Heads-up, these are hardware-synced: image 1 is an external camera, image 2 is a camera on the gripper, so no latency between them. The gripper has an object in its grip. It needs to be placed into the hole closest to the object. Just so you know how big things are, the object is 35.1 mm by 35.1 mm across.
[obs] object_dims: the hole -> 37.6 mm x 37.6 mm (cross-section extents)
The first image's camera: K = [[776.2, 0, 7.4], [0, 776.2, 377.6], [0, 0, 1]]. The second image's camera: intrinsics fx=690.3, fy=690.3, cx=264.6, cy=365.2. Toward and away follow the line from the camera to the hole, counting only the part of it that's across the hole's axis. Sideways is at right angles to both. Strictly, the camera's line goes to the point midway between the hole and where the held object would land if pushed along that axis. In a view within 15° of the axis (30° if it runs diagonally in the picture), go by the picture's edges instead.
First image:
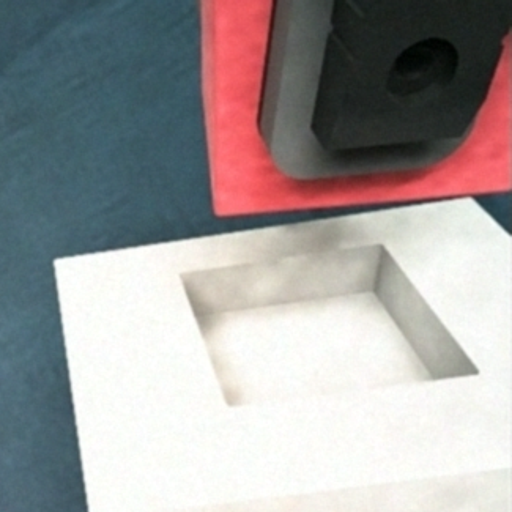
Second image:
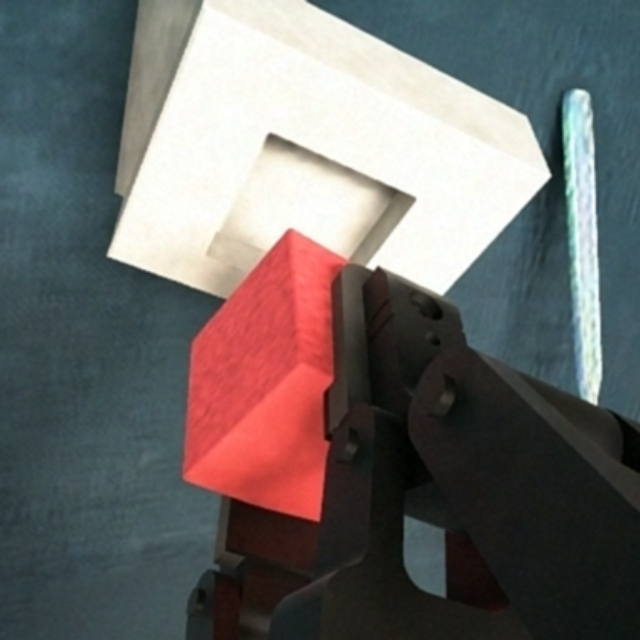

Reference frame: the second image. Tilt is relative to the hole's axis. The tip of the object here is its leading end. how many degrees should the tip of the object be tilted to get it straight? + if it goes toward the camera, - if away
+2°
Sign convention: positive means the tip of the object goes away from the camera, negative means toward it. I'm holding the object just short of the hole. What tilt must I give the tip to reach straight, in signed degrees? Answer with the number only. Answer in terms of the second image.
-2
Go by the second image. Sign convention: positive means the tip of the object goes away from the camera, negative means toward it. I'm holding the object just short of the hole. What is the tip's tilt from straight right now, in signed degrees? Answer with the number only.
2
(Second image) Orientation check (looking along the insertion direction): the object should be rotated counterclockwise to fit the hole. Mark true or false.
True
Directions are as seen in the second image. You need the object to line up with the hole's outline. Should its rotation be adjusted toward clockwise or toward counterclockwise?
It should be adjusted toward counterclockwise.
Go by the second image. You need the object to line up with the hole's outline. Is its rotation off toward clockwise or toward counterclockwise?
It's off toward clockwise.
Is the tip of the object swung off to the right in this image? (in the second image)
No.
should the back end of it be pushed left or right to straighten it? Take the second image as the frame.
left
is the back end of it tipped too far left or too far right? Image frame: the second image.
right
